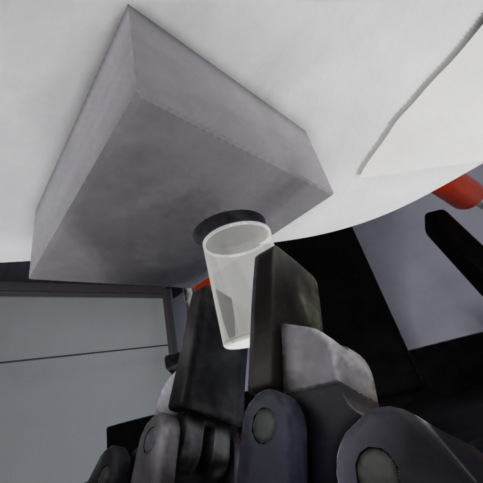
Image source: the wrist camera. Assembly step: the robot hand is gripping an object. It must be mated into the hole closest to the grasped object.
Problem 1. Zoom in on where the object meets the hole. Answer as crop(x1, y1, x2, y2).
crop(170, 190, 300, 320)
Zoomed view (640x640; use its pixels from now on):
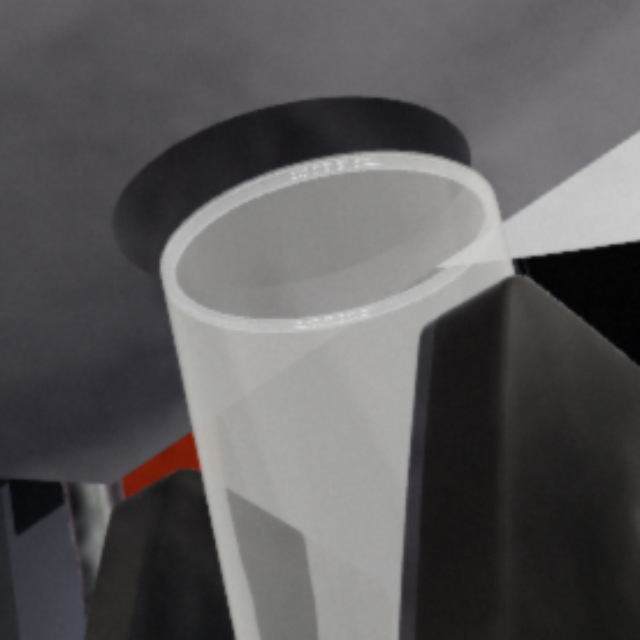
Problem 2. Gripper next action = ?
Move the object 1.8 mm to the left and 3.4 mm toward the viewer. Then push it straight in.
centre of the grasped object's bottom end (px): (330, 244)
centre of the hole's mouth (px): (294, 202)
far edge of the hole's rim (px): (314, 277)
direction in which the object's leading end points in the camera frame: [-0.21, -0.87, 0.45]
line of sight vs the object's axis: 62.7°
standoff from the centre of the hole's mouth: 2.1 mm
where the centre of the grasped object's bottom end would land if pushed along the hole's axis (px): (324, 218)
